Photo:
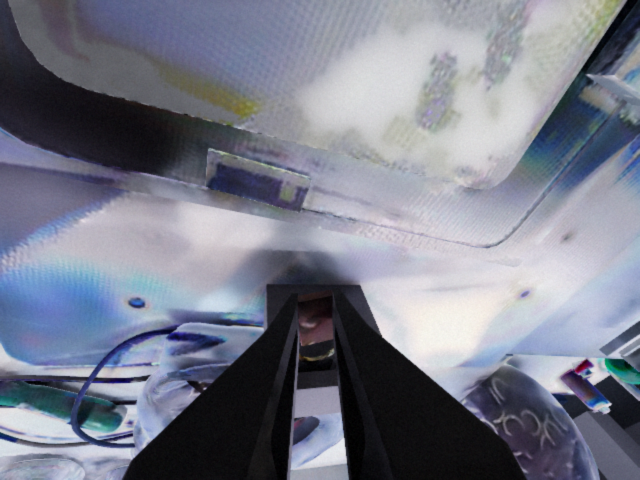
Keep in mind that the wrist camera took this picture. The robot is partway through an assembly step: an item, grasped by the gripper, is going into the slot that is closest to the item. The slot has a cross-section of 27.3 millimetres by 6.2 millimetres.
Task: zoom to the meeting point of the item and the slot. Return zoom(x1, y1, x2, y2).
zoom(240, 270, 370, 400)
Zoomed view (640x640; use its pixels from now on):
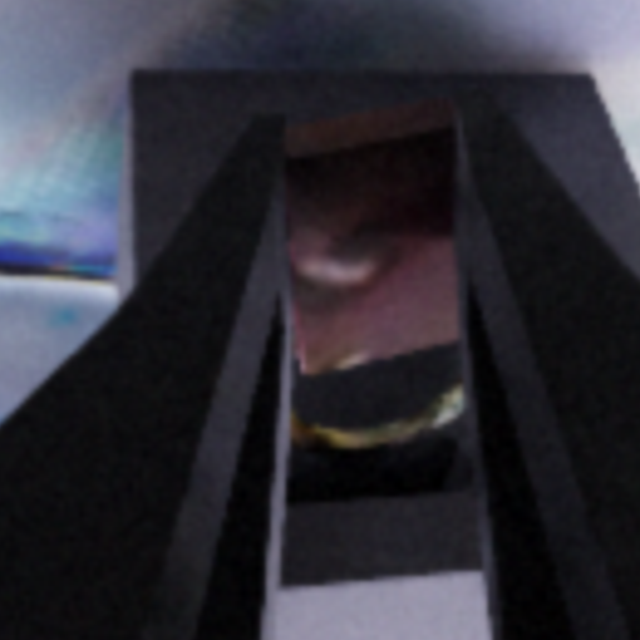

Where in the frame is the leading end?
[383, 445]

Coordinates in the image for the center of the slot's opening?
[341, 471]

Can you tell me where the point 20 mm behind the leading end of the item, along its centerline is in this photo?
[378, 325]

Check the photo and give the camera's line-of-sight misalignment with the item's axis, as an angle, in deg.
32

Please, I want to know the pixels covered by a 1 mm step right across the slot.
9.8

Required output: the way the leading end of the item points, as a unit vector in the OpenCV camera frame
[0.02, 0.83, 0.55]

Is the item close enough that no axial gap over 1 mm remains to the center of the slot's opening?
Yes

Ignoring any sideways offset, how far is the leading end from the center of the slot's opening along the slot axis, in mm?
1 mm

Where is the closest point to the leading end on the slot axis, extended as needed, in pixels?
[342, 467]

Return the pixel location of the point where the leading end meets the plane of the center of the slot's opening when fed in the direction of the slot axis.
[381, 449]

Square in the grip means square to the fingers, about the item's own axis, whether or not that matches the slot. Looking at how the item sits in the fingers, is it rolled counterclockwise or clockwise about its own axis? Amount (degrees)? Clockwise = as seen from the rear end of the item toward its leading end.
13 degrees counterclockwise

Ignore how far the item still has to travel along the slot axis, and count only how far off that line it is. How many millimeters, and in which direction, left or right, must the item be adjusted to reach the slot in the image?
3 mm, left

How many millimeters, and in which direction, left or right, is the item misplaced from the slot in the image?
3 mm, right

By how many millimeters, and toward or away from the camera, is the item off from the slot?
4 mm away from the camera.

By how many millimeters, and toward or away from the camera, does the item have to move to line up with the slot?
4 mm toward the camera.

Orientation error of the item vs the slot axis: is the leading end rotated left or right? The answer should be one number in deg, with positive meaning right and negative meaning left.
11

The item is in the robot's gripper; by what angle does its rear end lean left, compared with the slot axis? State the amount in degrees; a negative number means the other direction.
11

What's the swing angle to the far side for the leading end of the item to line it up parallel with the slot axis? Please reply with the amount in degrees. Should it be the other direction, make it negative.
-3

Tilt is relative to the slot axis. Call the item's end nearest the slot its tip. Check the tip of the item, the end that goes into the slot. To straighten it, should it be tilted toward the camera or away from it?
Toward the camera

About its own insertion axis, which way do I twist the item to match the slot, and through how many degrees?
Clockwise, through 4 degrees.

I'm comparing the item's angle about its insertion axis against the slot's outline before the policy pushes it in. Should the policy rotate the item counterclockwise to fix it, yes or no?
No.

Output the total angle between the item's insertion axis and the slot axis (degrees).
11
